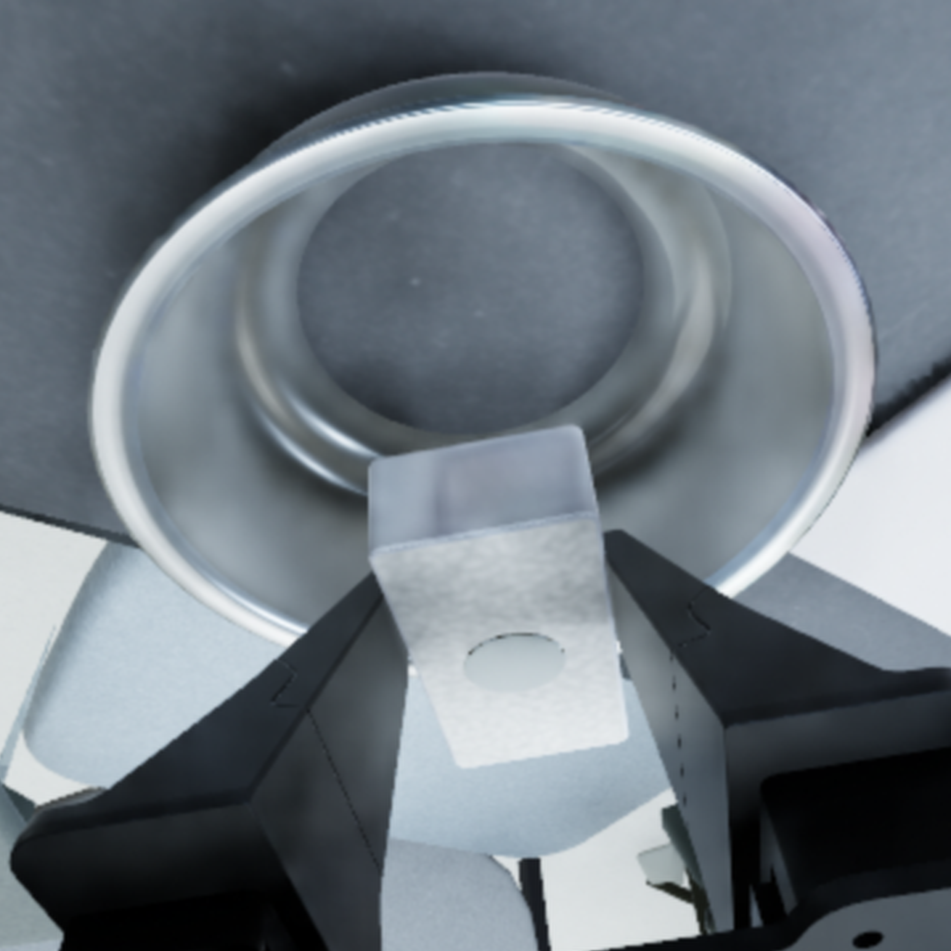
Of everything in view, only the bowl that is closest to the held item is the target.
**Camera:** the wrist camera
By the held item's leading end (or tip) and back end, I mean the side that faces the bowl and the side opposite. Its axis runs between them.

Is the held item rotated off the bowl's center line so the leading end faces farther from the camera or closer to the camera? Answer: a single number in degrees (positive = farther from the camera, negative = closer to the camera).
+1

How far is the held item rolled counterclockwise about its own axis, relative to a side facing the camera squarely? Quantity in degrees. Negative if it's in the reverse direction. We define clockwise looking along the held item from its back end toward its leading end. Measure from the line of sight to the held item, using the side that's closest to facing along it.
+5

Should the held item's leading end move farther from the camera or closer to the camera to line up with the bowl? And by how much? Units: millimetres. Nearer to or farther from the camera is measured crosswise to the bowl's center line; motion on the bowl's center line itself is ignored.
26.6 mm closer

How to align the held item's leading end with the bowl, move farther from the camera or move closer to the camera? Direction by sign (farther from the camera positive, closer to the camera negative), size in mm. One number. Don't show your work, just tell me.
-26.6
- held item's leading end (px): [507, 572]
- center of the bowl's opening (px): [492, 468]
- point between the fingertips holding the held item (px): [508, 563]
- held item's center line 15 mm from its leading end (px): [514, 636]
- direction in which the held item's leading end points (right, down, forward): [-0.10, -0.78, 0.62]
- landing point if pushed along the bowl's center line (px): [506, 566]
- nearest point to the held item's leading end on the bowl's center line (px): [493, 475]
